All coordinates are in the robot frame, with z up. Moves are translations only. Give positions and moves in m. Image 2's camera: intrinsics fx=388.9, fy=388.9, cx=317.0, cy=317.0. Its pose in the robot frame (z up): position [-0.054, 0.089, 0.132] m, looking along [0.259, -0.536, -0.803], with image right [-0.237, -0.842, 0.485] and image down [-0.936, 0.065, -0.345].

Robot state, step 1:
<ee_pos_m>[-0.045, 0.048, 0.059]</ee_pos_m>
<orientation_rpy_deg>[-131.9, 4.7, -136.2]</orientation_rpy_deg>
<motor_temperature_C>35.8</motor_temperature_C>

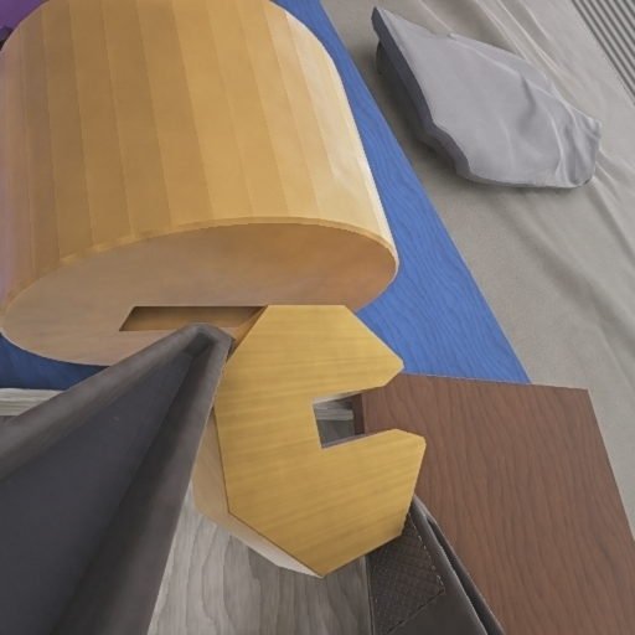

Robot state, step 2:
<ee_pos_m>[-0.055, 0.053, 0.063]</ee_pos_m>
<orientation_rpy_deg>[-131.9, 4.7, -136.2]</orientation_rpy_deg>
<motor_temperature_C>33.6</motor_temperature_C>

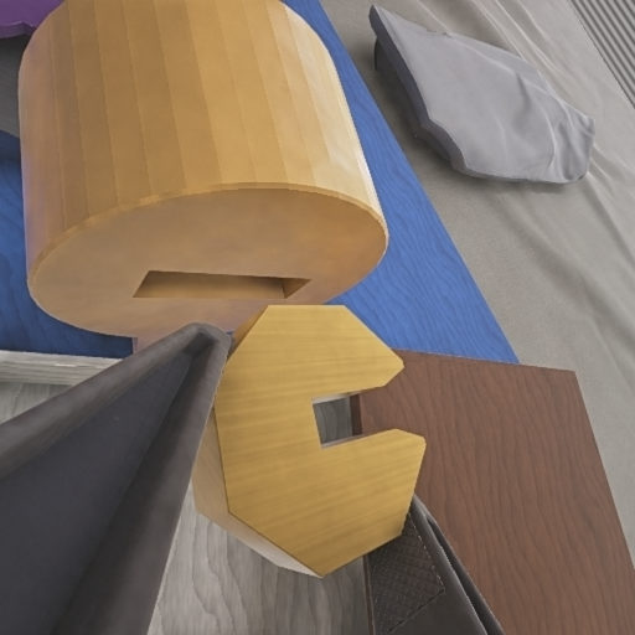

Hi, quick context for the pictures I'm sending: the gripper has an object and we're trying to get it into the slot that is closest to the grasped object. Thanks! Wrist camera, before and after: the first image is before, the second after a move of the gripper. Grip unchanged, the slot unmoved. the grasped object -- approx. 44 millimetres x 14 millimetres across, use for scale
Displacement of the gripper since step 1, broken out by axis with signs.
[-0.010, 0.005, 0.004]
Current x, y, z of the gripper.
[-0.055, 0.053, 0.063]
